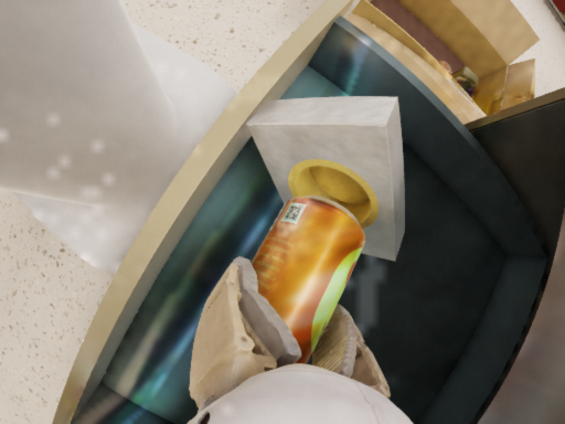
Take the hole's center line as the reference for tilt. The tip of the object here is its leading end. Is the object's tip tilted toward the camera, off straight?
Yes.

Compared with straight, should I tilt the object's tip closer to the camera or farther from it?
Farther from the camera.

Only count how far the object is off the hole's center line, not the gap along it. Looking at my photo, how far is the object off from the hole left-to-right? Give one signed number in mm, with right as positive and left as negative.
+4.2 mm

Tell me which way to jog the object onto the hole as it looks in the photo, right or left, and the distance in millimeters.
Left, 4.2 millimeters

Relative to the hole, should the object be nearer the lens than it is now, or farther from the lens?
Farther

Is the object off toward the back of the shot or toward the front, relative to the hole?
Toward the front
